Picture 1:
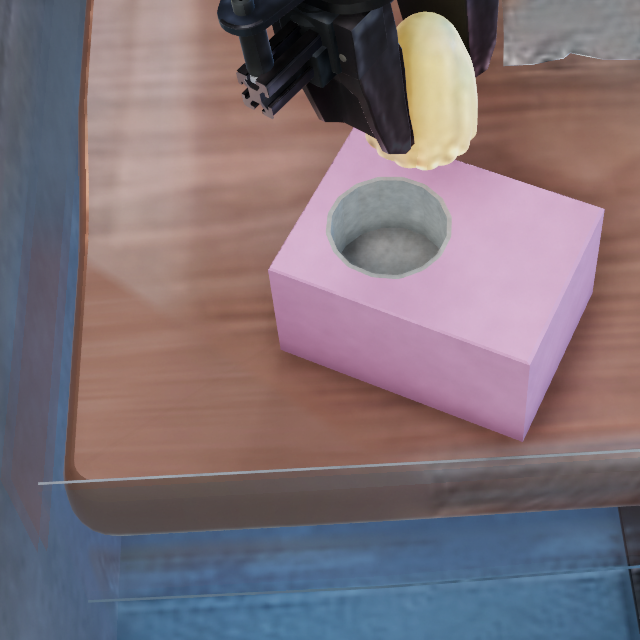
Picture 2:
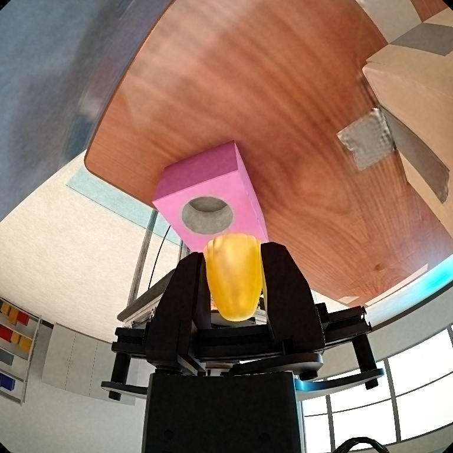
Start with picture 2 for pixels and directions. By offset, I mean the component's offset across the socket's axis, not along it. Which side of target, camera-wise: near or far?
Near.
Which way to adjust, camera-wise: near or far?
Far.
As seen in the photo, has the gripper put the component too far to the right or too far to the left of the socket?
It has put it too far to the right.
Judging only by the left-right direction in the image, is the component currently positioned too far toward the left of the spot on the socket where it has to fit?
No
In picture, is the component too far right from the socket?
Yes
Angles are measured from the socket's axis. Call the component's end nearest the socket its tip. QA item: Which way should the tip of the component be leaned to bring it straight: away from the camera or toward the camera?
The tip should be leaned 5° away from the camera.
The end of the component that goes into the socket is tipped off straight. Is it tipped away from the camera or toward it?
toward
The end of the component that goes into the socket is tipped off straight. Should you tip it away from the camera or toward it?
away
